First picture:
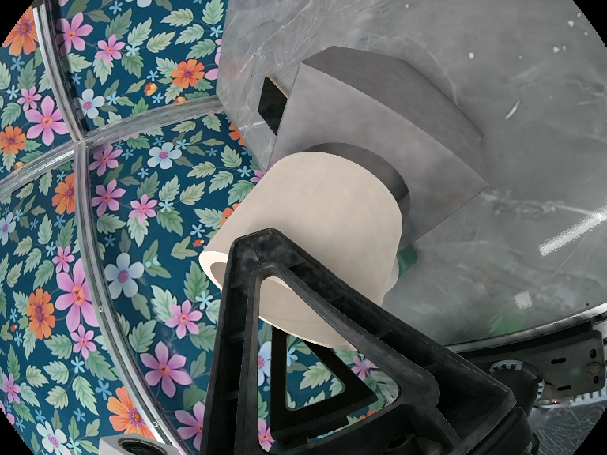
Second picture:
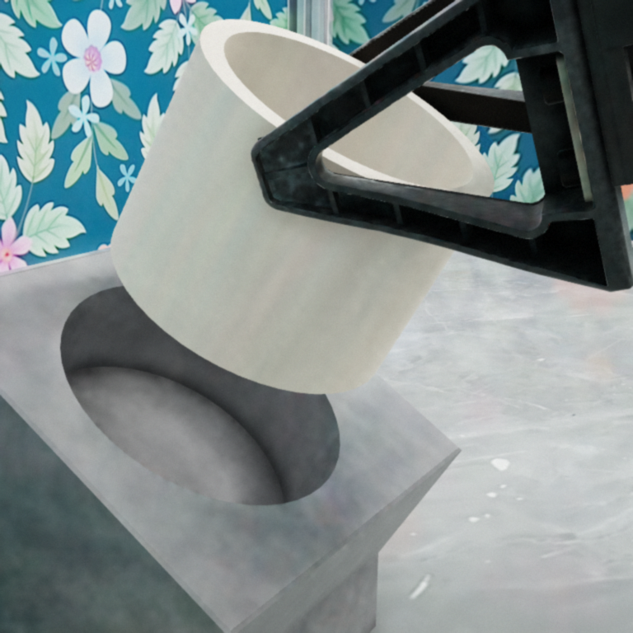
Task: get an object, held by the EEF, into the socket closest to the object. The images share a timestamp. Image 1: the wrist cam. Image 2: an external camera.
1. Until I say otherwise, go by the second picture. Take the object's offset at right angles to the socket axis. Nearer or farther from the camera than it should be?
farther
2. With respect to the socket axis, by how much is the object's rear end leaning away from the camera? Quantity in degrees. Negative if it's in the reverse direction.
1
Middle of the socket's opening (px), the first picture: (345, 198)
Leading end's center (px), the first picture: (328, 215)
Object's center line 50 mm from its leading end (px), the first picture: (286, 294)
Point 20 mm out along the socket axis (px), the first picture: (336, 221)
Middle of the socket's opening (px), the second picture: (207, 385)
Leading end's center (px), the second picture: (252, 291)
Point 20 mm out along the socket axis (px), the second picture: (239, 332)
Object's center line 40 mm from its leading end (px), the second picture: (318, 169)
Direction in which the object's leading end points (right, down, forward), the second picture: [-0.45, 0.76, 0.47]
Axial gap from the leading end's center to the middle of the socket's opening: 26.3 mm
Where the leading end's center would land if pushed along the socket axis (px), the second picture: (210, 360)
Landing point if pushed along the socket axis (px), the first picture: (342, 184)
